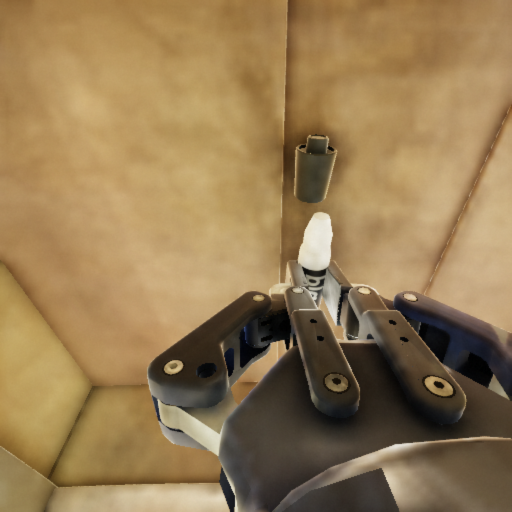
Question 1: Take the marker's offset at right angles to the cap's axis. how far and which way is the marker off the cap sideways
7.3 mm right
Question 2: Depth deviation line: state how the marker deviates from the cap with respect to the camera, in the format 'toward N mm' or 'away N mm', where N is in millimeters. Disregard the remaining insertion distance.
toward 2.7 mm
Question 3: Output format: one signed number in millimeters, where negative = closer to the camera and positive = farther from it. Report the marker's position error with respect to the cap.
-2.7
